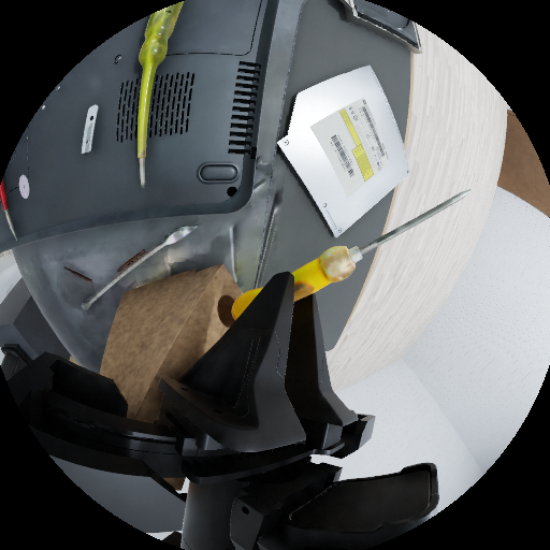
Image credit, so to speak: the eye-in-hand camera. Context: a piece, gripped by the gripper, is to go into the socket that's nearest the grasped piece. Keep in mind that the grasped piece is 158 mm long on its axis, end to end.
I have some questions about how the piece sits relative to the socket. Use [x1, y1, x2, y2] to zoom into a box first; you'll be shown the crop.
[180, 220, 360, 400]
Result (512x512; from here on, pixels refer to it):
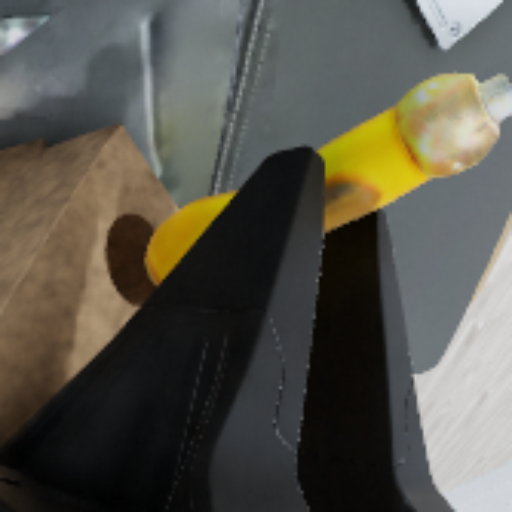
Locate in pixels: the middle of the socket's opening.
(137, 259)
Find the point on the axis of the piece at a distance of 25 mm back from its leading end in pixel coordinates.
(242, 230)
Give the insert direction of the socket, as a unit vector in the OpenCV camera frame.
[-0.89, 0.22, 0.41]
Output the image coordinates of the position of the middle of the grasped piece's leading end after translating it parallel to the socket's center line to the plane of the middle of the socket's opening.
(141, 272)
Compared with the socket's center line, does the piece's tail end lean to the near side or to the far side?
Near side
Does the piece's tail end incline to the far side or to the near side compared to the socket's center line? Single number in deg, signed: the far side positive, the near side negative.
-7
